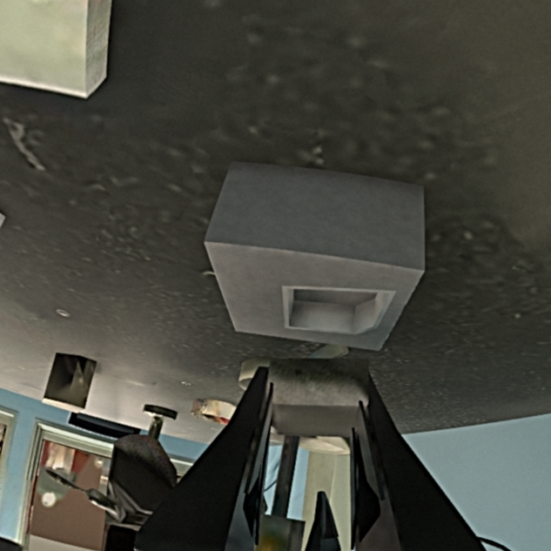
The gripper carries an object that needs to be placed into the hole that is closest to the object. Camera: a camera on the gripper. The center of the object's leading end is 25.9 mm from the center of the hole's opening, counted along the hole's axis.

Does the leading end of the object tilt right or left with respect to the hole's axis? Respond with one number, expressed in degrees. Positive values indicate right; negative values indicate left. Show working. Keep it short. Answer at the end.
Leading end at (316, 373)
20 mm back along its center line: (313, 426)
If it were straight, that would be at (309, 426)
The difference has a component of 4.0 px right
At about 2.79 px/mm, that's 4.0 / 2.79 = 1.4 mm
Its rear end leans asin(1.4 / 20) = 4° that way, so its leading end points left
=> -4
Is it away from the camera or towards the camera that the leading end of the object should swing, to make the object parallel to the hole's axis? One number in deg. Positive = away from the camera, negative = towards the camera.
-1
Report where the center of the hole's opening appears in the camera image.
(333, 311)
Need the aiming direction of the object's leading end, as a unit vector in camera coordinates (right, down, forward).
[0.06, -0.93, 0.36]
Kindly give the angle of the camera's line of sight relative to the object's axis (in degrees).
72°
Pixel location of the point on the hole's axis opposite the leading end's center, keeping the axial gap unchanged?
(325, 374)
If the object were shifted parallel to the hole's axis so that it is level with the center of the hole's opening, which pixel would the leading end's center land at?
(324, 310)
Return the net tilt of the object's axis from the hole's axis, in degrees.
4°
